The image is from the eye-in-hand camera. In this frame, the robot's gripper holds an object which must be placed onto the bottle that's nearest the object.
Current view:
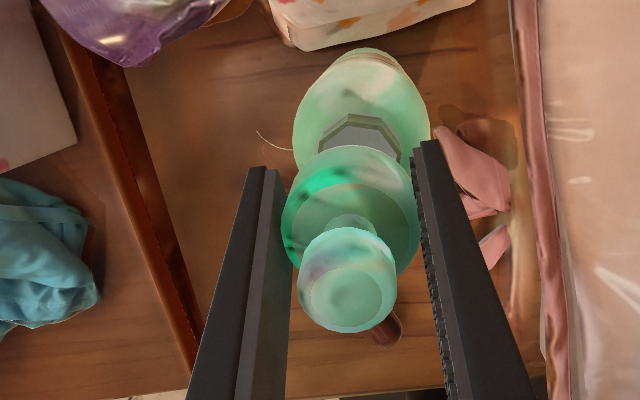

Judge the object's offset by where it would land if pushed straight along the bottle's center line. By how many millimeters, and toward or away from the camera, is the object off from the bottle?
3.3 mm away from the camera.
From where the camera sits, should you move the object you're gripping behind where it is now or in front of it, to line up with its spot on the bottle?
In front
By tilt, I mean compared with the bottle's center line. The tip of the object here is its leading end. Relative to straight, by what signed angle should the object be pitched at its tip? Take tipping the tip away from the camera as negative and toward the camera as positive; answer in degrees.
-5°
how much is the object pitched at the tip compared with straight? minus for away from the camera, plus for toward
+5°
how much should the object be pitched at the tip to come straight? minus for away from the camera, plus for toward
-5°
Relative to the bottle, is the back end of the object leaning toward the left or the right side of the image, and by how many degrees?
Toward the right side, 2 degrees
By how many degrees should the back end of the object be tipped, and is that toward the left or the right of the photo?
2°, toward the left.
